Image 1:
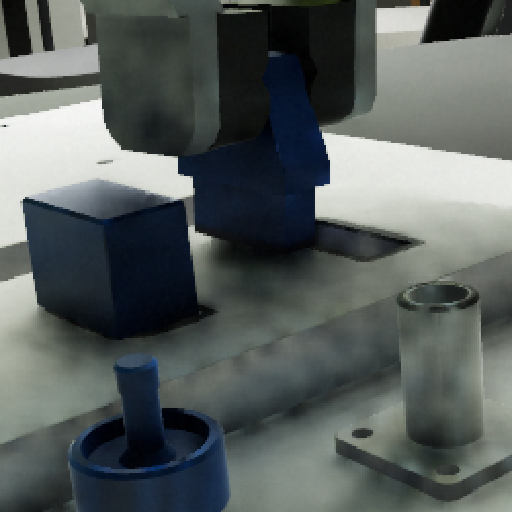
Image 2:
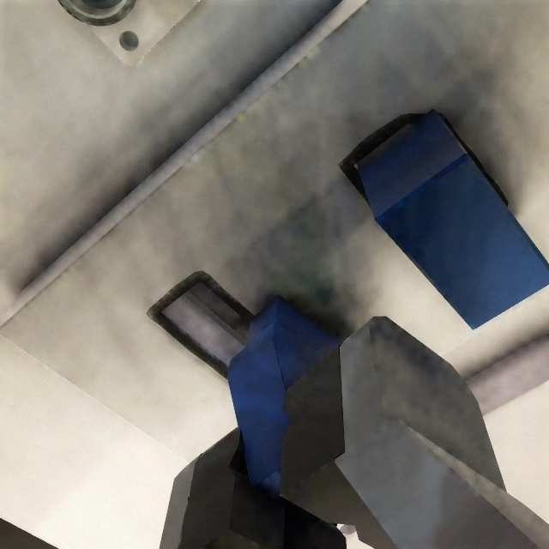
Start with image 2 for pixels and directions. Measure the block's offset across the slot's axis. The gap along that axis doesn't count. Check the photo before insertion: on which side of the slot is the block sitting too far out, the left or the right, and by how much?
The right, 12.5 mm
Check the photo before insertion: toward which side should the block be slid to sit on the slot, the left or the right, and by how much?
The left, 12.5 mm
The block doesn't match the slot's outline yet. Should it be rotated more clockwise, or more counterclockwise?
It should be rotated more clockwise.
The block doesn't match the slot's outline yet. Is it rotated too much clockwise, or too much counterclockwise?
It's rotated too much counterclockwise.
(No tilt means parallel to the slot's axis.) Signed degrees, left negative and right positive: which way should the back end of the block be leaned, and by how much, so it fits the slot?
+4.5°
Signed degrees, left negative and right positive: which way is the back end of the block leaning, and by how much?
-4.5°
